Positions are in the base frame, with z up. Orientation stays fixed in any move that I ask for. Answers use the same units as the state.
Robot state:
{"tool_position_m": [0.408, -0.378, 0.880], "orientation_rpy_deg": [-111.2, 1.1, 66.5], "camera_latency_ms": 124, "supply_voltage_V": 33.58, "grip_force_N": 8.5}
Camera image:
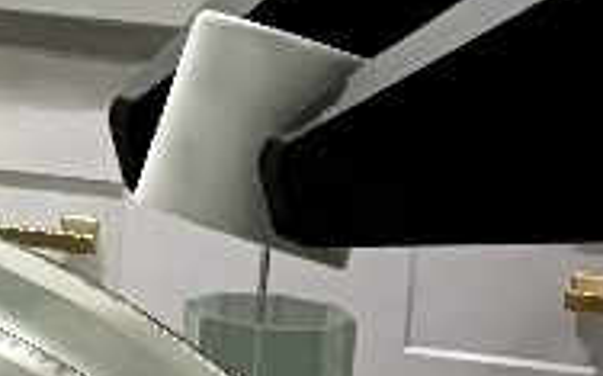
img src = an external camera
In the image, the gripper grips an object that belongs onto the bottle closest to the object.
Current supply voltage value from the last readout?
33.58 V
